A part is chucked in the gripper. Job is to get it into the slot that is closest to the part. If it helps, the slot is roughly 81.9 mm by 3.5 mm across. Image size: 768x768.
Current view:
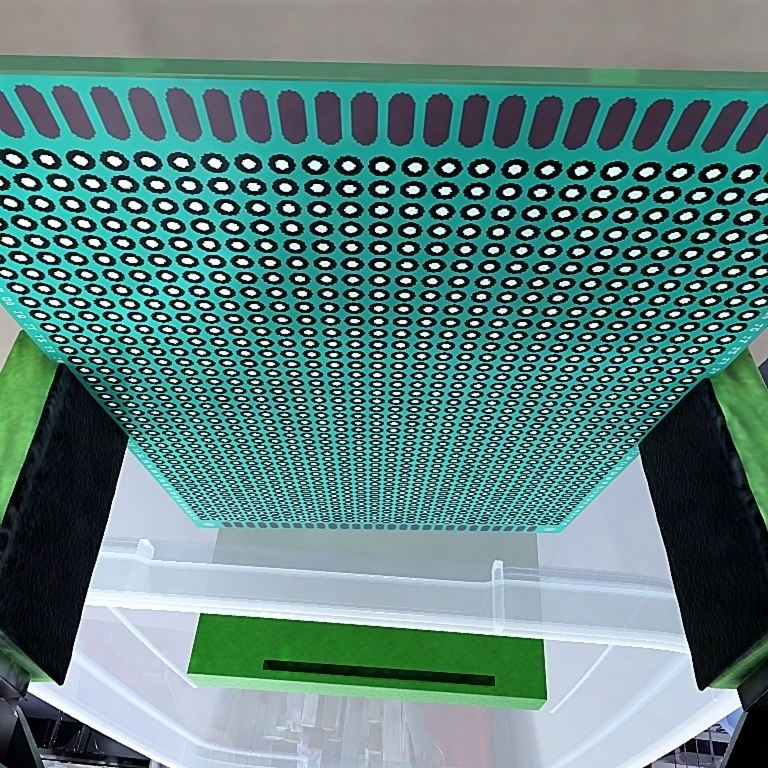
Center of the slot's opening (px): [378, 672]
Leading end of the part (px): [379, 527]
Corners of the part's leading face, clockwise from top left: [199, 521], [559, 526], [559, 533], [198, 528]
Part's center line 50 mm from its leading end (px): [383, 446]
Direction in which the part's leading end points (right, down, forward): [-0.02, 0.44, 0.90]
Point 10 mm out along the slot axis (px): [378, 665]
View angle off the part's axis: 14 deg
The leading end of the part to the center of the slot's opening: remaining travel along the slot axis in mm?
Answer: Unclear when looking along the axis: about 98 to 126 mm. A side view would settle it.
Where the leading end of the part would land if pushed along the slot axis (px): [380, 664]
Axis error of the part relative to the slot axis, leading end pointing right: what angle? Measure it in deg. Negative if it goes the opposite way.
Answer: -1
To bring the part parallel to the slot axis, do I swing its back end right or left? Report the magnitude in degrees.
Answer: Left, 1 deg
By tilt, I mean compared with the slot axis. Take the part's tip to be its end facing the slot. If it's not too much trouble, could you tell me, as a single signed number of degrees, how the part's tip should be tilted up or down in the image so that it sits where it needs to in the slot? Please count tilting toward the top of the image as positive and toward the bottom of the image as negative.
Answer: -10°
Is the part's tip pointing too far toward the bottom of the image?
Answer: No
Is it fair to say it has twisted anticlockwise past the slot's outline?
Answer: Yes
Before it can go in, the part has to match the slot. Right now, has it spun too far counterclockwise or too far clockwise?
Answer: counterclockwise
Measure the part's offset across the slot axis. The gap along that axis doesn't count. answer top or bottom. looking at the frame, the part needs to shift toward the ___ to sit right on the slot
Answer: bottom
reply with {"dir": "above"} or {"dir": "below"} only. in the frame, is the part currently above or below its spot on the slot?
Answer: {"dir": "above"}
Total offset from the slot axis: 3.0 mm
